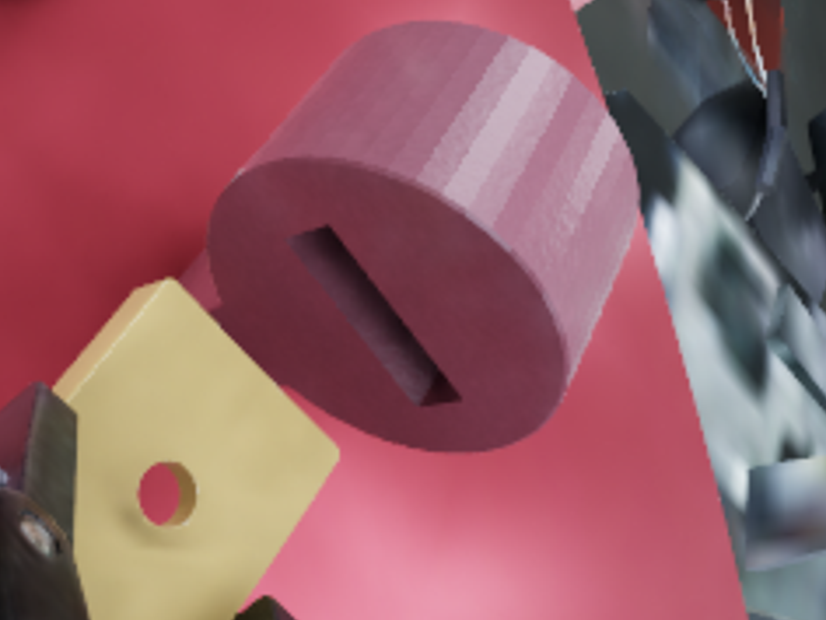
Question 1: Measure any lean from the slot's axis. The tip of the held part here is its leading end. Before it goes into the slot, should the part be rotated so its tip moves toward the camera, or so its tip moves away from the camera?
It should be rotated so its tip moves away from the camera.

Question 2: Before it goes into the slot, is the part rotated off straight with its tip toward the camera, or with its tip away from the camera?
It's rotated with its tip toward the camera.

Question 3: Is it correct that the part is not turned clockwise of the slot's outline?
Yes

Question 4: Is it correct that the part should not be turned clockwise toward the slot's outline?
No

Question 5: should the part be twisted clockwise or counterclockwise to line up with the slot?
clockwise

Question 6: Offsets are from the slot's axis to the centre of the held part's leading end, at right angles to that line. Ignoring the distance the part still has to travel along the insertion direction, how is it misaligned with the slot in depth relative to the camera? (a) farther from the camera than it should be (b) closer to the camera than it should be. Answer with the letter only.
b

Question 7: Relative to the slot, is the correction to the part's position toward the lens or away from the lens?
Away from the lens

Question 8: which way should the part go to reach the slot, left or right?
right
